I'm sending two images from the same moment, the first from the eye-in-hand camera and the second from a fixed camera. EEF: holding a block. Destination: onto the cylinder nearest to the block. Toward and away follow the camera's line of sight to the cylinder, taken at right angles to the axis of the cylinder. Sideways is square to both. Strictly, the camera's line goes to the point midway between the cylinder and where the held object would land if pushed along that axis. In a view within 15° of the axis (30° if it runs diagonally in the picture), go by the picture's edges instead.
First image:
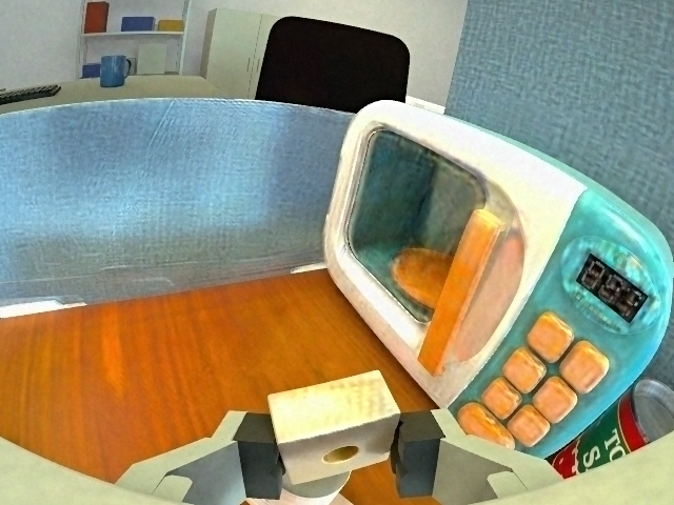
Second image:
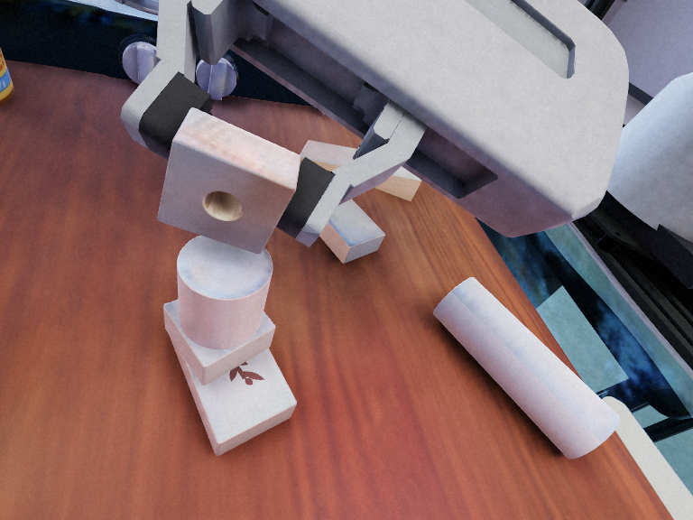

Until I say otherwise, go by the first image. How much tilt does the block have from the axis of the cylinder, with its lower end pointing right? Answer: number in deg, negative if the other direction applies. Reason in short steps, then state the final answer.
Lower end at (333, 453)
20 mm back along its center line: (333, 422)
If it were straight, that would be at (349, 424)
The difference has a component of 15.7 px left
At about 3.9 px/mm, that's 15.7 / 3.9 = 4.0 mm
Its upper end leans asin(4.0 / 20) = 12° that way, so its lower end points right
So: 12
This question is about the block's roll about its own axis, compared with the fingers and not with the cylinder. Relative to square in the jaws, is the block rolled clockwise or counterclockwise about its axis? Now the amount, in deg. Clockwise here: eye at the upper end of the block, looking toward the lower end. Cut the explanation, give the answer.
Counterclockwise, 16°
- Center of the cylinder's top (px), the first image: (309, 459)
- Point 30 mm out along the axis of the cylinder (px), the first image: (326, 418)
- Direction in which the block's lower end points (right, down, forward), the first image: [0.00, 0.85, 0.53]
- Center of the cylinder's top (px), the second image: (227, 262)
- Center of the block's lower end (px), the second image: (216, 221)
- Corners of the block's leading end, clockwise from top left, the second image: (172, 187), (267, 222), (260, 256), (155, 221)
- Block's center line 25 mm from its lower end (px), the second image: (239, 159)
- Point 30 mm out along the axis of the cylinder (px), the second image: (234, 186)
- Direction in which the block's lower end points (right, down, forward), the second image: [-0.47, 0.56, 0.68]
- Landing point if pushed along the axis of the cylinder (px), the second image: (214, 250)
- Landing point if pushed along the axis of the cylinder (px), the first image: (326, 467)
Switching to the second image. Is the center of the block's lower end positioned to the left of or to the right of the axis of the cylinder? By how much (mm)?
Left, 3.9 mm
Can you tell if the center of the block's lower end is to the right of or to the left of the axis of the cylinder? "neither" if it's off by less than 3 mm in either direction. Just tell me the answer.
Left
